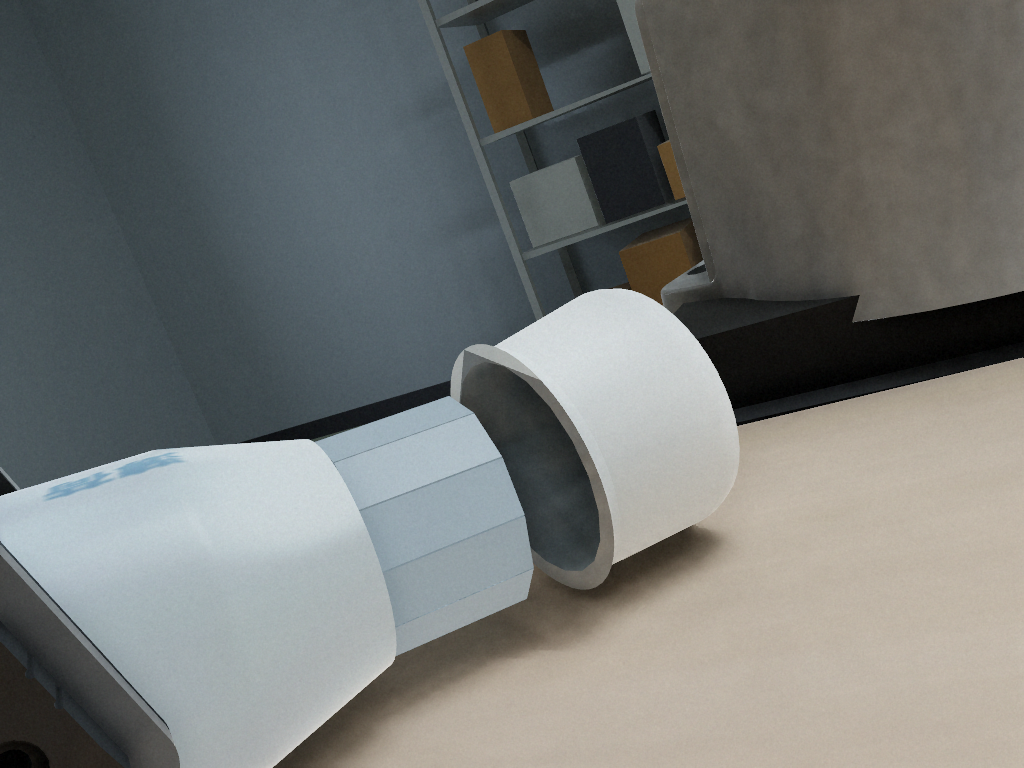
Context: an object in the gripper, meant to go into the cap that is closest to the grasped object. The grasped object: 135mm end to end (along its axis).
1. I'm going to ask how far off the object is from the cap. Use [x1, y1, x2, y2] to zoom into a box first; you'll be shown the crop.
[10, 138, 640, 768]
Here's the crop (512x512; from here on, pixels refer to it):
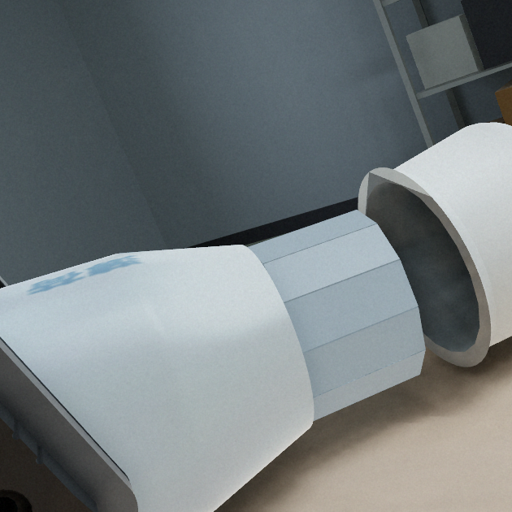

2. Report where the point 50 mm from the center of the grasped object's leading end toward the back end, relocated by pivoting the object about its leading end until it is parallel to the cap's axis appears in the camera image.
(124,433)

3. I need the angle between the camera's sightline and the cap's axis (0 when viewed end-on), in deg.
65°

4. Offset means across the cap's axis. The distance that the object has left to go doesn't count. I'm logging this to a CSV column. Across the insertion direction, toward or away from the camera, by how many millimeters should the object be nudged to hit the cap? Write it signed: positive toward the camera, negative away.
5.7

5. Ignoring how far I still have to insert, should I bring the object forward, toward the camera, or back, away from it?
I should bring it forward.

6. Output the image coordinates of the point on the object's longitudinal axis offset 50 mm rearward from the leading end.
(108,397)

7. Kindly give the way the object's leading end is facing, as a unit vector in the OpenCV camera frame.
[0.87, -0.29, 0.39]

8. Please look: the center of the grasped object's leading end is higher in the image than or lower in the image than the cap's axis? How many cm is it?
Lower, 0.08 cm

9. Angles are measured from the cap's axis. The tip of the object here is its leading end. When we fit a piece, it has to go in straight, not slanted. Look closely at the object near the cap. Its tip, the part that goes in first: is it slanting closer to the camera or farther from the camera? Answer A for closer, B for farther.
A

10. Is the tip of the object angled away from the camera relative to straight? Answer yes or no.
no

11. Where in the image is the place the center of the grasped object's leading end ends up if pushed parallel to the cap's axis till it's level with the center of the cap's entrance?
(410,278)

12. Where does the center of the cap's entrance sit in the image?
(419,268)

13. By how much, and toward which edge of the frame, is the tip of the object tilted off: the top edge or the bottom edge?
7° toward the bottom edge

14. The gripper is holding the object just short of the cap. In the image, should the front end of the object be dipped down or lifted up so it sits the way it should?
up

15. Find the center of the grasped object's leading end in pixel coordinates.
(381,293)
